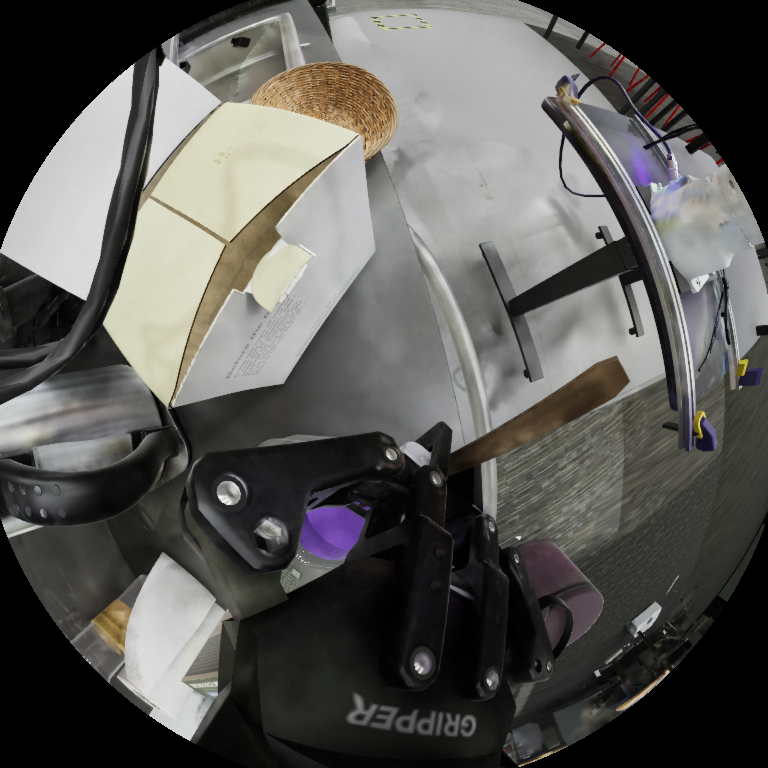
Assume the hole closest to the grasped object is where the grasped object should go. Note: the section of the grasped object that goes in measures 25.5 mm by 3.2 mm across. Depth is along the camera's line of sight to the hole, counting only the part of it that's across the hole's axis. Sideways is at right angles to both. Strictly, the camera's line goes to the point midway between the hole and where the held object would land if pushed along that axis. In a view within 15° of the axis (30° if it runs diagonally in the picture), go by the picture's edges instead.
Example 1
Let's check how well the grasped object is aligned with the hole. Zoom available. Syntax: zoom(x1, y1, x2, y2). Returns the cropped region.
zoom(280, 460, 380, 560)
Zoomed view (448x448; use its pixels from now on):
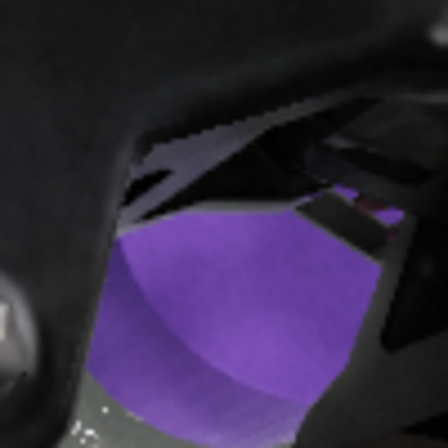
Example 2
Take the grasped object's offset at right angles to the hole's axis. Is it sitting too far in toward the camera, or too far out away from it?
Too far in toward the camera
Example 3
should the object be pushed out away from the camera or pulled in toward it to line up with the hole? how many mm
pushed out away from the camera, 5 mm
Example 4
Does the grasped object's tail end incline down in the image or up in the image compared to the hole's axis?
Down
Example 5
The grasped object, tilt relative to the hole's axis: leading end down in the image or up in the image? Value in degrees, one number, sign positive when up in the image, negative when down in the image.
11
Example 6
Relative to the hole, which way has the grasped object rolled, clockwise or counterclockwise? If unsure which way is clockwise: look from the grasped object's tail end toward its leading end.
Clockwise
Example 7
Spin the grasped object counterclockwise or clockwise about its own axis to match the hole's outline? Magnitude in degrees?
Counterclockwise, 10 degrees
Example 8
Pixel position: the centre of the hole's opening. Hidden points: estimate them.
x=316, y=201
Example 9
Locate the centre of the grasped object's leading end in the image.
x=345, y=187
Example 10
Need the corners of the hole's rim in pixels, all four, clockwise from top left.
x=250, y=138, x=396, y=232, x=382, y=263, x=233, y=168
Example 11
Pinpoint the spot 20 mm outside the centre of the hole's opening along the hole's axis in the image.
x=368, y=157
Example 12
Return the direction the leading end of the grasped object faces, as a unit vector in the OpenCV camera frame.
[-0.59, 0.50, 0.64]
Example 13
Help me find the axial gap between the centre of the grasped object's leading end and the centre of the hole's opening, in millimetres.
17 mm
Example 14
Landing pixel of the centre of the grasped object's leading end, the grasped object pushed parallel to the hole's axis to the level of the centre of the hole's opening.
x=301, y=223
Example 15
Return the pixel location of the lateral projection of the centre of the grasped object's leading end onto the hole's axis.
x=360, y=164
